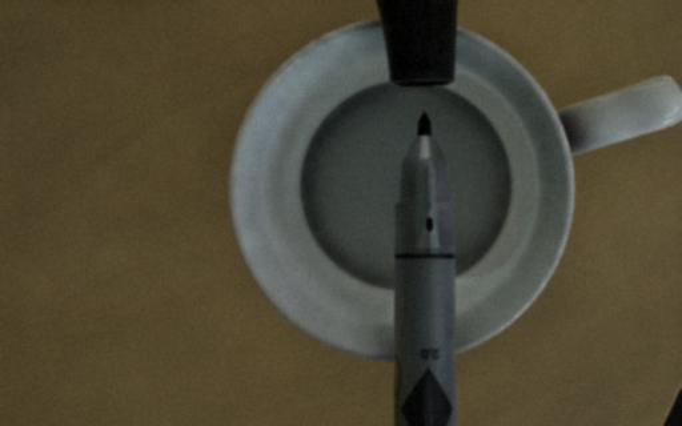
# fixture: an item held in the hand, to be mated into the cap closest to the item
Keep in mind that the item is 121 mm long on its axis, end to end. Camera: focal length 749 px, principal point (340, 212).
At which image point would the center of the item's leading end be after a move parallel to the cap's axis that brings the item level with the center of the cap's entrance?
(424, 83)
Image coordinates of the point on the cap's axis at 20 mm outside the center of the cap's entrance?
(421, 162)
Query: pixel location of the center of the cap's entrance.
(422, 83)
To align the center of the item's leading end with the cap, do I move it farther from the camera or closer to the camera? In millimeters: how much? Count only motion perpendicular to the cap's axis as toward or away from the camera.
Hard to tell from this view: somewhere between 10.0 mm closer and 3.0 mm farther. A closer look or another angle would help.
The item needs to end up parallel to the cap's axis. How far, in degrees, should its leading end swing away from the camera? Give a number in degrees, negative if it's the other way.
-7
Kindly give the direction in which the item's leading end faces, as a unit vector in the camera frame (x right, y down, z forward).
[0.01, -1.00, 0.06]
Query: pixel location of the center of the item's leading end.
(424, 110)
